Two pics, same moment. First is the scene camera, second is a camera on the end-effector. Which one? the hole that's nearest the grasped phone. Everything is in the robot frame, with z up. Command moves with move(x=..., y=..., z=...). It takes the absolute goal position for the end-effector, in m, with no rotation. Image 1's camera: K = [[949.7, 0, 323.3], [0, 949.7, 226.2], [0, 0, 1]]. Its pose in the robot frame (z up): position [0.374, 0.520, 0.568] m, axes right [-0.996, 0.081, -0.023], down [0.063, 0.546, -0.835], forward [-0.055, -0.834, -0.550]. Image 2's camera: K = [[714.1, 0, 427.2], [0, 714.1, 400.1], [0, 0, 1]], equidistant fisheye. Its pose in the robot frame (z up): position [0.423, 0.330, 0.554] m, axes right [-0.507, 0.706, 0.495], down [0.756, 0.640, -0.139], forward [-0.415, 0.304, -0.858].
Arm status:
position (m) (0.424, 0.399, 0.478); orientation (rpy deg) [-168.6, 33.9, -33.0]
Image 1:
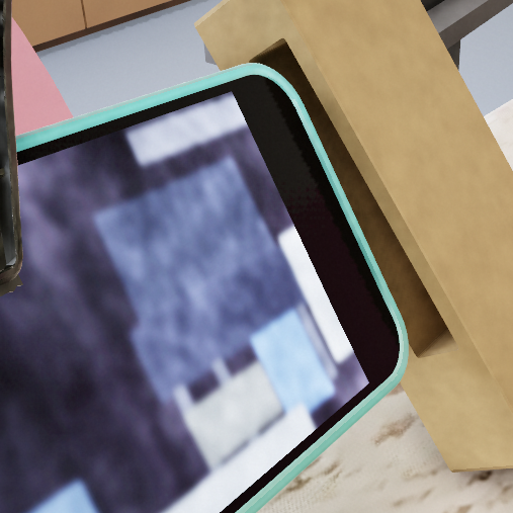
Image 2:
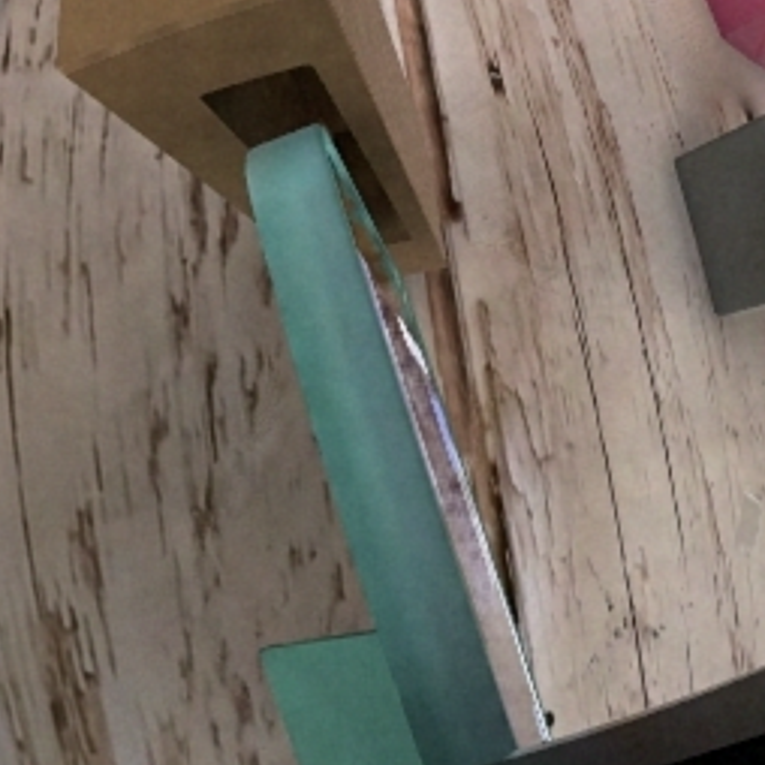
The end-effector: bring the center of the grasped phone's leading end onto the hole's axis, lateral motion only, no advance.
move(x=0.424, y=0.399, z=0.478)
